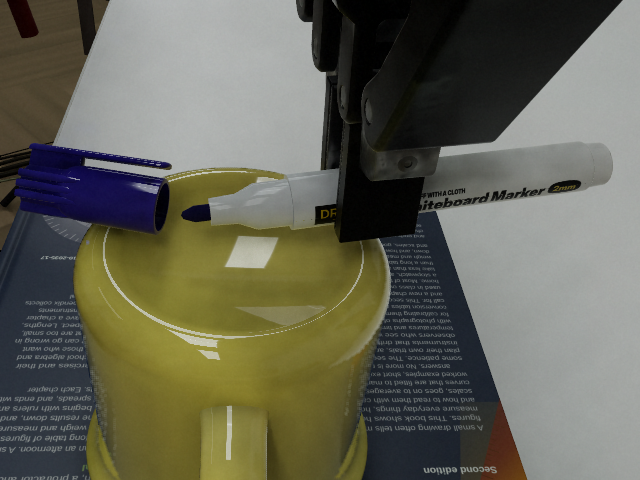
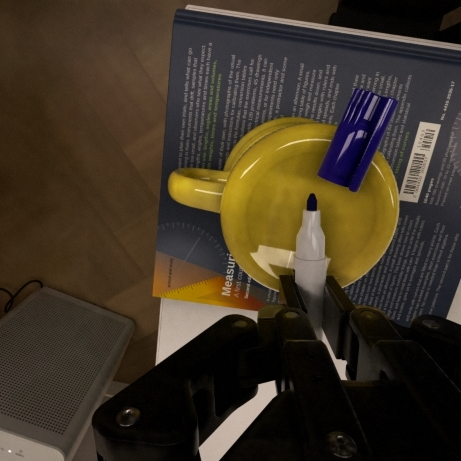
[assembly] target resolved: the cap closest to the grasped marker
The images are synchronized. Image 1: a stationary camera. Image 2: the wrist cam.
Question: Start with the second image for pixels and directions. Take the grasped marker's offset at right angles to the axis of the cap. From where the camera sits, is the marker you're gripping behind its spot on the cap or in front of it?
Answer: In front
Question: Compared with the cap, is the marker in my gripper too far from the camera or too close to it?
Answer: It's too close to the camera.
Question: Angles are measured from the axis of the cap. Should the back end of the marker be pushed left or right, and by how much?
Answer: Left, 21.1°
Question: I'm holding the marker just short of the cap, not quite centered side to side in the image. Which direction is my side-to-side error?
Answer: Leftward.
